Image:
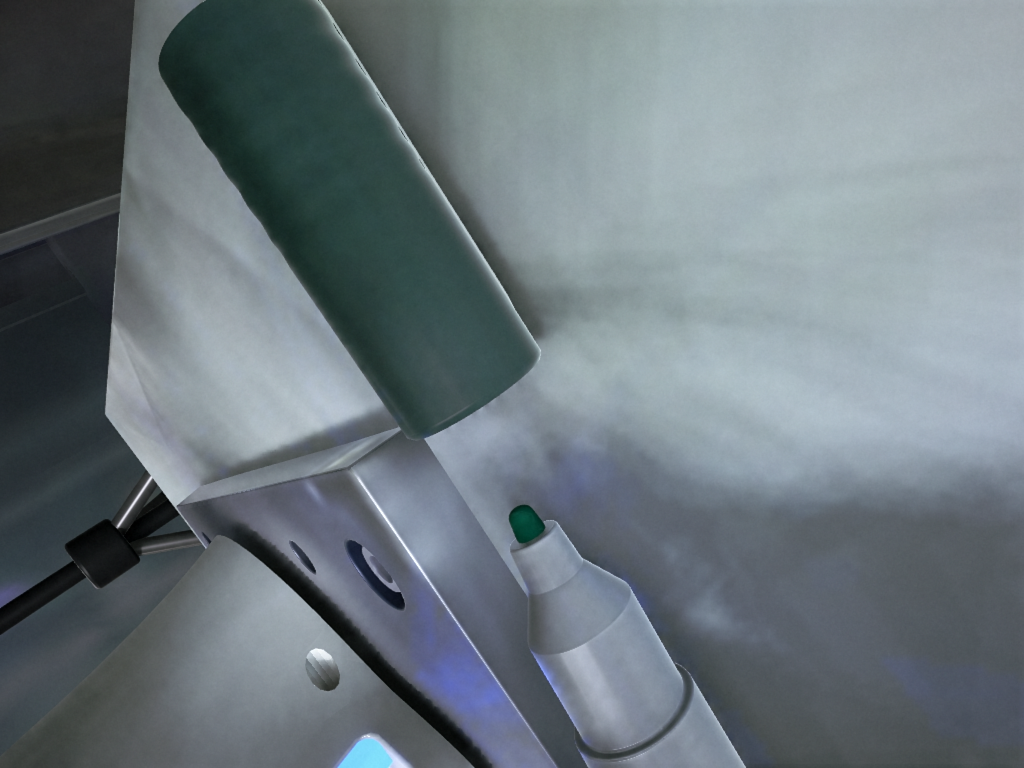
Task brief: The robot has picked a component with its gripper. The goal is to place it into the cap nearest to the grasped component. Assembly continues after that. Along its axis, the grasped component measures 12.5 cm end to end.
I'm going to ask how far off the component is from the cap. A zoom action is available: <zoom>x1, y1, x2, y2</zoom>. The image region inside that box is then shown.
<zoom>270, 318, 720, 768</zoom>
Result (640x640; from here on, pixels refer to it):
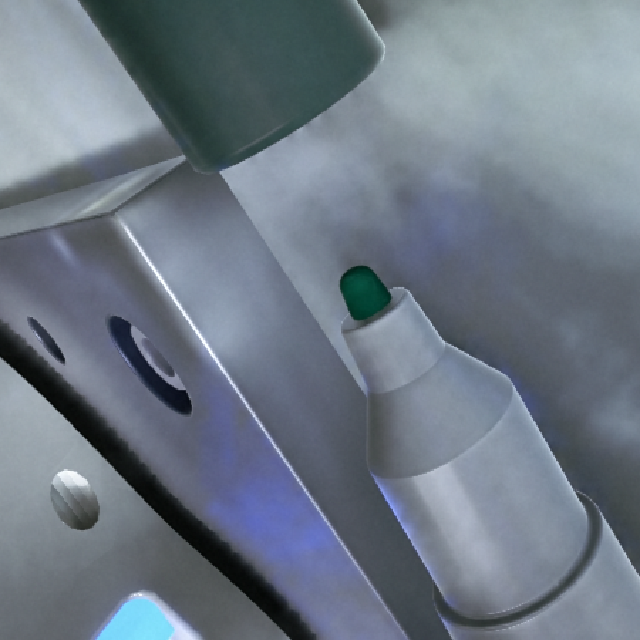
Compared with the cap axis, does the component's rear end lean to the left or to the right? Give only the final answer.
Left
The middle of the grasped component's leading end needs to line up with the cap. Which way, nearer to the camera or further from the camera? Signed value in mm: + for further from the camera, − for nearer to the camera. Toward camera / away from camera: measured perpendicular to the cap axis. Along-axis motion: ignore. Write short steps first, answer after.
Leading end at (350, 269), cap at (293, 111)
Gap along the axis ≈ 16.1 mm
Pushed straight in, it lands at (250, 120)
Its miss has a component of 16.1 px further from the camera
Scale that way ≈ 1.66 px/mm
Offset = 16.1 / 1.66 = 9.7 mm
So: -9.7
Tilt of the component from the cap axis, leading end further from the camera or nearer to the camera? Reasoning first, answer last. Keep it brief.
Leading end at (350, 269)
30 mm back along its center line: (512, 550)
If it were straight, that would be at (520, 524)
The difference has a component of 18.5 px nearer to the camera
At about 7.23 px/mm, that's 18.5 / 7.23 = 2.6 mm
Its rear end leans asin(2.6 / 30) = 5° that way, so its leading end points further from the camera
So: Further
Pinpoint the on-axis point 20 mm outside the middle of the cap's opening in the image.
(430, 320)
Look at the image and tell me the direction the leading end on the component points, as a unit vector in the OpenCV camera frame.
[-0.49, -0.87, -0.07]
